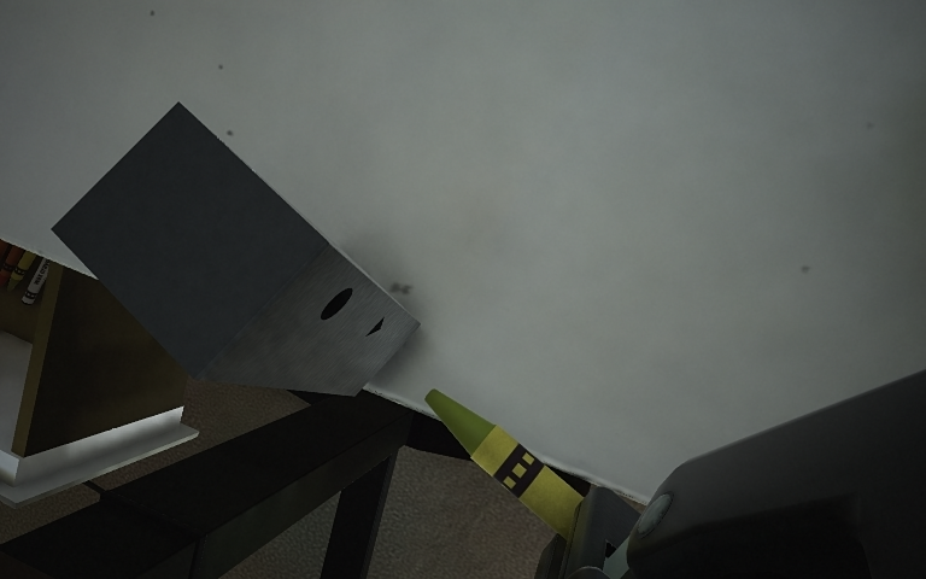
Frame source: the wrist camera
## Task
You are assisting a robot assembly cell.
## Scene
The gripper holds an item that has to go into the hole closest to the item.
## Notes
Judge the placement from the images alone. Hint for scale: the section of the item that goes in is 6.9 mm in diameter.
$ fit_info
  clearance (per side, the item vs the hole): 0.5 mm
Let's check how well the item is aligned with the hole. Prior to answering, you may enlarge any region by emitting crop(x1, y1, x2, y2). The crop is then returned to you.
crop(260, 240, 560, 540)
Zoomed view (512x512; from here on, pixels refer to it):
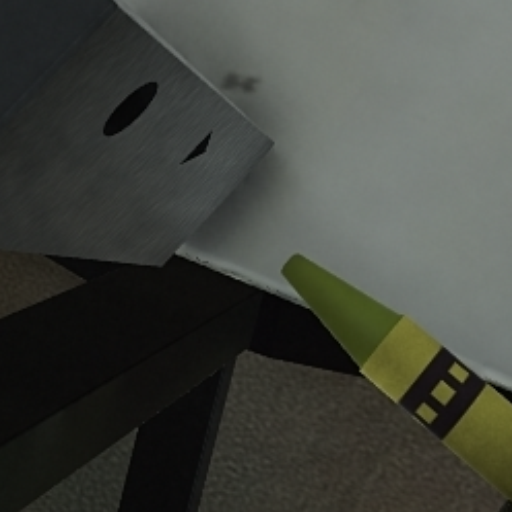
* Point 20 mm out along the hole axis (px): [265, 237]
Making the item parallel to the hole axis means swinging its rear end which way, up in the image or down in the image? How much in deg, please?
Down, 3 degrees
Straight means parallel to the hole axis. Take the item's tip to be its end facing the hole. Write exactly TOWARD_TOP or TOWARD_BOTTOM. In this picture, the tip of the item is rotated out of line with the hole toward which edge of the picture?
TOWARD_BOTTOM
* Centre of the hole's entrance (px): [130, 109]
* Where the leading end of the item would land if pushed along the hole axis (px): [147, 127]
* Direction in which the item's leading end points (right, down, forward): [-0.76, -0.61, 0.20]
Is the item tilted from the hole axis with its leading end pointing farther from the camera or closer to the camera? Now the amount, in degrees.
Farther, 1 degree
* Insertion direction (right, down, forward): [-0.73, -0.66, 0.19]
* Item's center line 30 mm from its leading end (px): [502, 444]
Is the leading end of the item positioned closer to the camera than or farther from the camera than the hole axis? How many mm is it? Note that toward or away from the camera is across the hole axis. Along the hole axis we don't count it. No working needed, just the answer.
Farther, 9 mm
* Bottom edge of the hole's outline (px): [104, 135]
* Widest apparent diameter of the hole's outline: 75 px
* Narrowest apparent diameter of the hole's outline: 23 px
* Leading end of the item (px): [288, 261]
